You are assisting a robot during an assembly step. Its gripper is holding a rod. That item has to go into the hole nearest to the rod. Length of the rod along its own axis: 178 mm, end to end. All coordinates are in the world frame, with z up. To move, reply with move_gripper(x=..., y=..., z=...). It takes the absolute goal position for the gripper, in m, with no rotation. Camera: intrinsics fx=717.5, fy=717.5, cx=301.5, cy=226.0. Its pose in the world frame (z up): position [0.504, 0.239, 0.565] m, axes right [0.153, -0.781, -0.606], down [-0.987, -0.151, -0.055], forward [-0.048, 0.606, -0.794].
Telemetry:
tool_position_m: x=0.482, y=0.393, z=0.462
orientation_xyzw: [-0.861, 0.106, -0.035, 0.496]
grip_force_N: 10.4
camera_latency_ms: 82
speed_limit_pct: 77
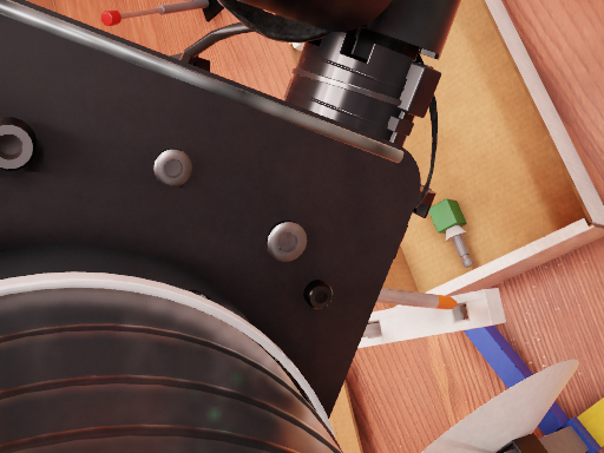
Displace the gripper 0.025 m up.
move_gripper(x=0.482, y=0.393, z=0.487)
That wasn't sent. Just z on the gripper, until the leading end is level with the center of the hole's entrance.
move_gripper(x=0.482, y=0.393, z=0.458)
